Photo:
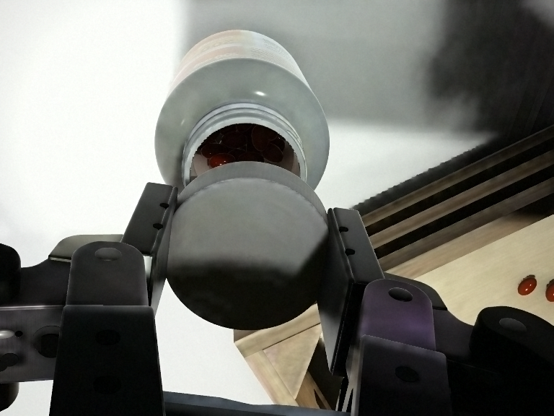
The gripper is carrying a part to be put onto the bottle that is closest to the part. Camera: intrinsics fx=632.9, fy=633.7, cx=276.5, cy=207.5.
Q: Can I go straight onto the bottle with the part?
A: No. Swing the part's back end 3° to the right, pivoting on its leading end. Move the part 5.4 mm toward the viewer. Then slide it straight on.
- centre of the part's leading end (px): [248, 238]
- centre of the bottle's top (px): [245, 176]
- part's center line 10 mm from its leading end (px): [247, 257]
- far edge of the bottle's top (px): [249, 232]
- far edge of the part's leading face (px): [254, 308]
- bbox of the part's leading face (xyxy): [167, 160, 330, 308]
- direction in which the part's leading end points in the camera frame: [-0.02, -0.40, 0.92]
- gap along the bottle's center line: 28.1 mm
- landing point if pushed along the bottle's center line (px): [245, 194]
